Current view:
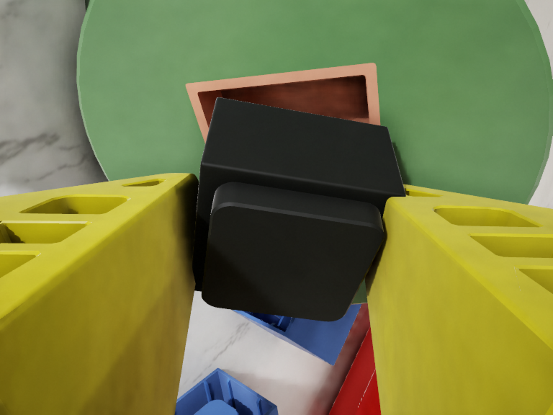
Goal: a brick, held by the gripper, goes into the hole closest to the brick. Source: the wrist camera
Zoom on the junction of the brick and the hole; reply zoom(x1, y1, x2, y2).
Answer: zoom(90, 40, 430, 380)
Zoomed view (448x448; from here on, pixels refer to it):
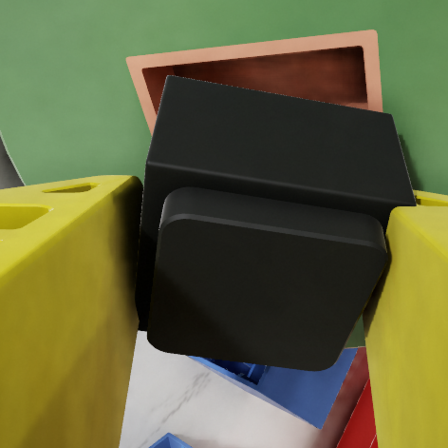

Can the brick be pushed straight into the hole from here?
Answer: Not yet. Tilt the brick's rear end 11.4 degrees left, pivoting on its leading end. Twist it 22.6 degrees counterclockwise, as seen from its rear end. Then guide it straight in.

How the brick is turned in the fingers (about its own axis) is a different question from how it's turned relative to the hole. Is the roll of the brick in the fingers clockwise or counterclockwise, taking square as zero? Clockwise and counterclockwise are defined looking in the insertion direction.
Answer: Clockwise

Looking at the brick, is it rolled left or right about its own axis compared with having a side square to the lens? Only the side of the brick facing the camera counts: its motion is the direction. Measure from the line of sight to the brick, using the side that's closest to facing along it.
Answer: Right
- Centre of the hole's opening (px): (266, 155)
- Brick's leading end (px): (259, 182)
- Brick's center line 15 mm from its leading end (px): (258, 253)
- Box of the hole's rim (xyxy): [140, 45, 379, 235]
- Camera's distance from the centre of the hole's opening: 9.8 cm
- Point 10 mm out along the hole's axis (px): (253, 191)
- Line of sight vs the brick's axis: 39.6 degrees
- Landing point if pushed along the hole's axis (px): (268, 155)
